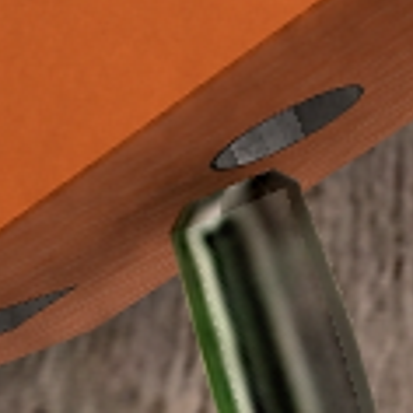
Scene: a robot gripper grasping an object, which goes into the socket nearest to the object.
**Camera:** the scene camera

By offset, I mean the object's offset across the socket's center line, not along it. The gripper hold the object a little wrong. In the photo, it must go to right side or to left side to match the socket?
Right side

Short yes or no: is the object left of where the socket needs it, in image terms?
Yes

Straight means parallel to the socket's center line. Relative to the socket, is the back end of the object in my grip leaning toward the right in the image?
No

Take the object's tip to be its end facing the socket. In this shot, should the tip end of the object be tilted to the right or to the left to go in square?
It should be tilted to the left.

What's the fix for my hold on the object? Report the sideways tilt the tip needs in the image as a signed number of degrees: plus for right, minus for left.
-5.0°

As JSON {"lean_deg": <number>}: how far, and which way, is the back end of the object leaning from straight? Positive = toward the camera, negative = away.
{"lean_deg": -10.9}

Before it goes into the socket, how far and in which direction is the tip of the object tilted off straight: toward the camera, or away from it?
10.9° toward the camera
